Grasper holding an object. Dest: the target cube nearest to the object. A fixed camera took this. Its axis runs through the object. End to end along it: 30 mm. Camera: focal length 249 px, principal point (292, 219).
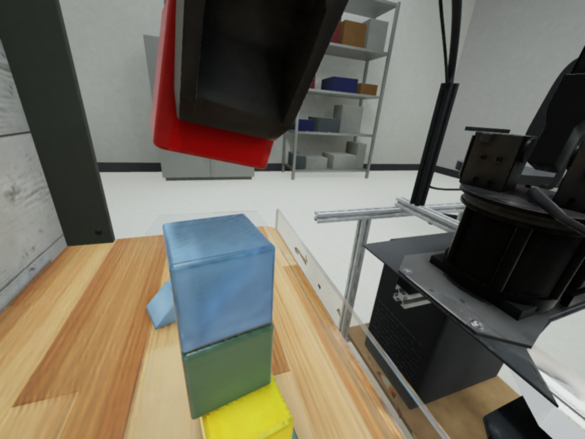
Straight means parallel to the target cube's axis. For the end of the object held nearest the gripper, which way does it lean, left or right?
right

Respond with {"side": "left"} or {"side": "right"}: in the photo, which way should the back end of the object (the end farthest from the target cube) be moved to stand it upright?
{"side": "left"}

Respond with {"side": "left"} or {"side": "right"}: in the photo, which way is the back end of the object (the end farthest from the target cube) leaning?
{"side": "right"}

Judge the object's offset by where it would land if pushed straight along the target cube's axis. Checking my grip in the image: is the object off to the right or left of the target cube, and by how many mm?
Left, 0.9 mm

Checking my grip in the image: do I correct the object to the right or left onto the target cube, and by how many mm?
Right, 0.9 mm

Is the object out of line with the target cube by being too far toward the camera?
No
